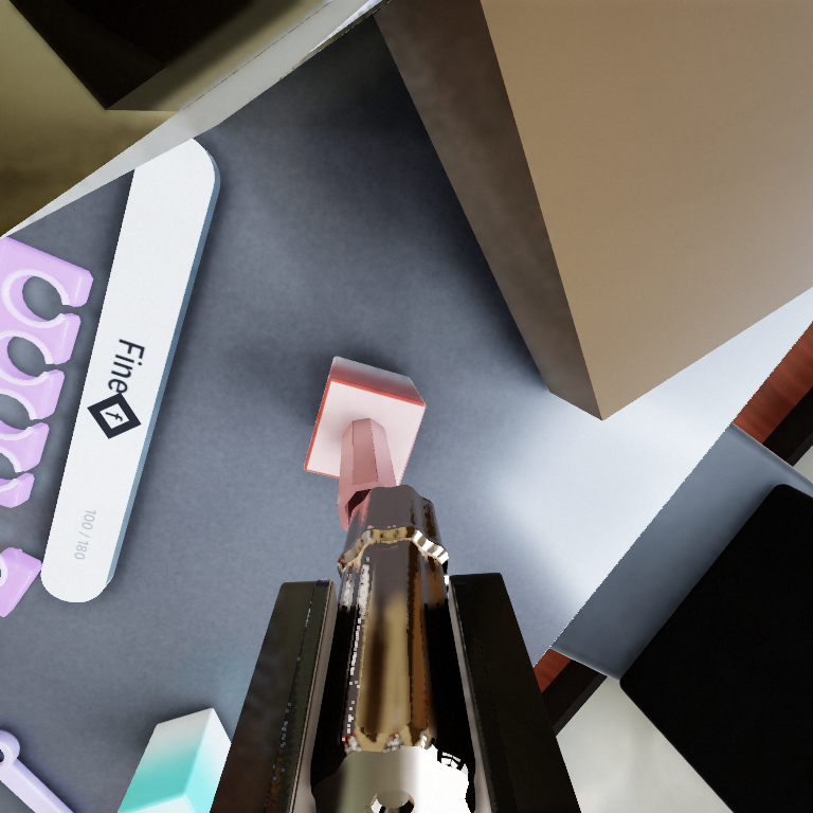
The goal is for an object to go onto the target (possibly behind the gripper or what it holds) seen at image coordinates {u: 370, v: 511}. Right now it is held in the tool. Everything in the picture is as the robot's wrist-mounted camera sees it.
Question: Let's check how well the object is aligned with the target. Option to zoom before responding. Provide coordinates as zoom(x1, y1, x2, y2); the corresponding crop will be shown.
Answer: zoom(180, 380, 570, 770)
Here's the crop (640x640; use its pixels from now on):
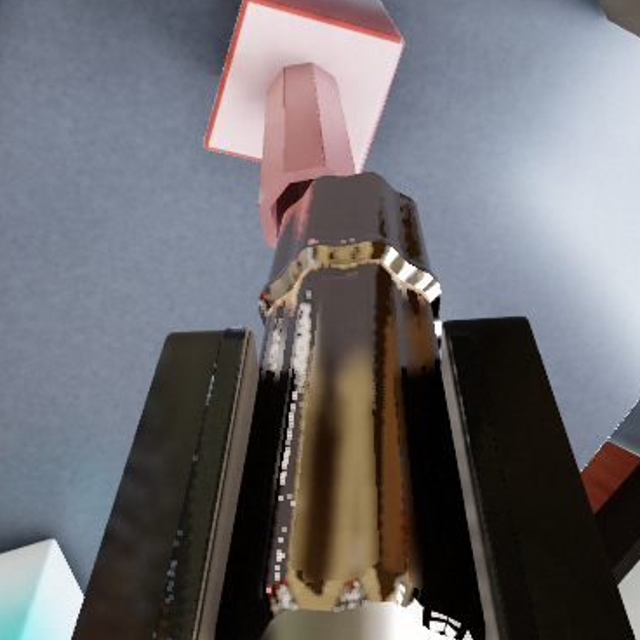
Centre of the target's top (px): (312, 215)
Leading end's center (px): (352, 233)
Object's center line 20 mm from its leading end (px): (351, 351)
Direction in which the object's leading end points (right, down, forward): [-0.02, -0.29, 0.96]
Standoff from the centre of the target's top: 0.45 cm
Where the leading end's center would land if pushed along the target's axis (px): (349, 215)
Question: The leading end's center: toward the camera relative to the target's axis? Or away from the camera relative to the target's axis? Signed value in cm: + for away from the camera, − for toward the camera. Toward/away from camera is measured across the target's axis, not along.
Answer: 0.07
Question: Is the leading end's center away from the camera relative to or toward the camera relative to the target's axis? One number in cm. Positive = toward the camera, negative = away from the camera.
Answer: -0.07
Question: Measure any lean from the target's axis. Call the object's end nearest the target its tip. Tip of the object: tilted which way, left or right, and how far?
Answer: 5.4° to the right
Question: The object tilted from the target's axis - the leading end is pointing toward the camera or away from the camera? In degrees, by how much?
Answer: Toward, 0.9 degrees
